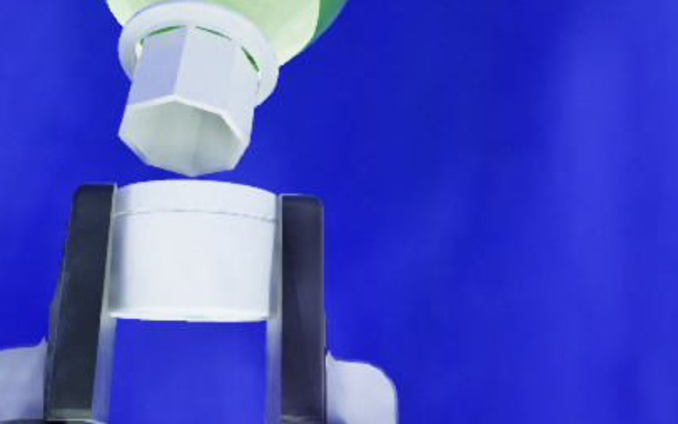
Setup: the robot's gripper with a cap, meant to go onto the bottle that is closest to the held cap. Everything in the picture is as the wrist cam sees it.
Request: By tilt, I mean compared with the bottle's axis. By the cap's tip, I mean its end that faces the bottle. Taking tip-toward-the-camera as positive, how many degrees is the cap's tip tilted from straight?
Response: 19 degrees
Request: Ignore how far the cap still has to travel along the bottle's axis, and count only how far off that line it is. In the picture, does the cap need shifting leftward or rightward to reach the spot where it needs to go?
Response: It needs shifting leftward.
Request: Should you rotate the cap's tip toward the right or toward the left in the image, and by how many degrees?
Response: Toward the right, 8°
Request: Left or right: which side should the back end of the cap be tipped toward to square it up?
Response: Left
